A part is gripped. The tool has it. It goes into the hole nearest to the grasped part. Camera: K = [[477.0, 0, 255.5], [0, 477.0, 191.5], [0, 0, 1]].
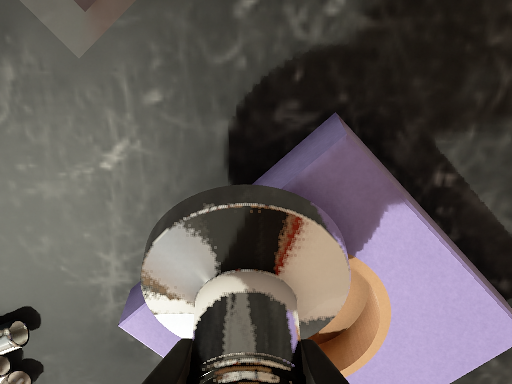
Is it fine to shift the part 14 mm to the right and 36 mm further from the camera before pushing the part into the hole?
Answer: Not yet. Swing the part's tail end 9 degrees nearer to the camera, pivoting on its leading end. Then make that move, and slide it straight in.
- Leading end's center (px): [246, 267]
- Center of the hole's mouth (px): [296, 323]
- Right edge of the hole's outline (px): [380, 317]
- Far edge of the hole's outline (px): [298, 382]
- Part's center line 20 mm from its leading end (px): [245, 324]
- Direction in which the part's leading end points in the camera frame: [-0.02, -0.58, 0.82]

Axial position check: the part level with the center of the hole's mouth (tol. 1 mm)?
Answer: No
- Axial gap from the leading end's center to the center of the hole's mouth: 16 mm
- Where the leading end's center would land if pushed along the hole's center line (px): [246, 236]
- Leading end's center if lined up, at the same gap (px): [300, 358]
